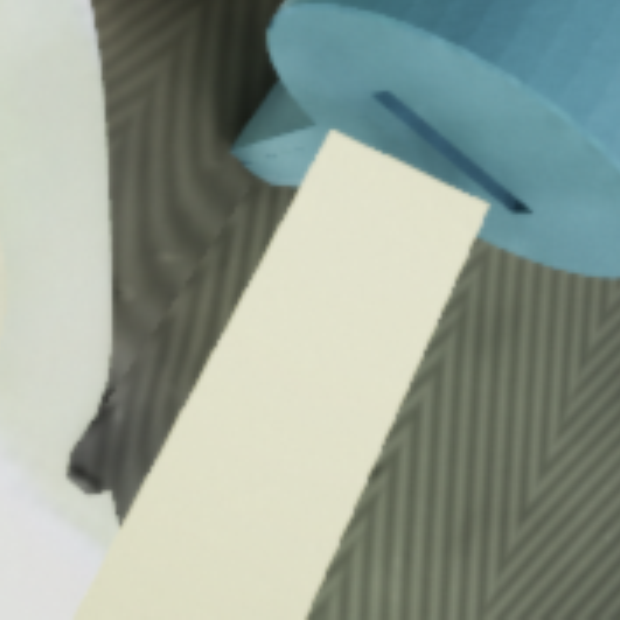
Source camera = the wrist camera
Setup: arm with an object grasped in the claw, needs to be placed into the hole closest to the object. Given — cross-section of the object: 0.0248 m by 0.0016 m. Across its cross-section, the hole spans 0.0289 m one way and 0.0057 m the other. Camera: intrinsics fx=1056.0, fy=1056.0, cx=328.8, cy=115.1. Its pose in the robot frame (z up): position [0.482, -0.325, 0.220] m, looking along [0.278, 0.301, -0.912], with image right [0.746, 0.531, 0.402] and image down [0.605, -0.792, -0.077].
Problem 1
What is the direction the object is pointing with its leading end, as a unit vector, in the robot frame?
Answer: [-0.07, 0.99, -0.10]
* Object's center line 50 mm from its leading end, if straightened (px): (210, 482)

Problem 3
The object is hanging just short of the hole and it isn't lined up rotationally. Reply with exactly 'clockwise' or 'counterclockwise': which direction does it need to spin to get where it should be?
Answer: clockwise

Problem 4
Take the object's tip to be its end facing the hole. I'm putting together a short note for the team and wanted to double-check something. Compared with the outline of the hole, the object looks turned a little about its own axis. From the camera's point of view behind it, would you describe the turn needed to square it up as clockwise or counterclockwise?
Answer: Clockwise
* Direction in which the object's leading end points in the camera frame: [0.44, -0.82, 0.37]

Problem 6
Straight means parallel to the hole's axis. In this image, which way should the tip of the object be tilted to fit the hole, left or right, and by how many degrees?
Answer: Right, 6 degrees

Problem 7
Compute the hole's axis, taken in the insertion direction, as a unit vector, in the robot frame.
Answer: [0.00, 1.00, 0.00]
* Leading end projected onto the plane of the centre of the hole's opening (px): (427, 138)
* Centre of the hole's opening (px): (452, 153)

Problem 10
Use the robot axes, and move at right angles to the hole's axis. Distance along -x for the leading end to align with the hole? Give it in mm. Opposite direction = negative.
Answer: -4
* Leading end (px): (409, 167)
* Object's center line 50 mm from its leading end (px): (245, 503)
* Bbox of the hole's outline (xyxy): [369, 90, 533, 212]

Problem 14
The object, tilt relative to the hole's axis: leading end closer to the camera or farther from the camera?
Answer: Farther
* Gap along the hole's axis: 5 mm
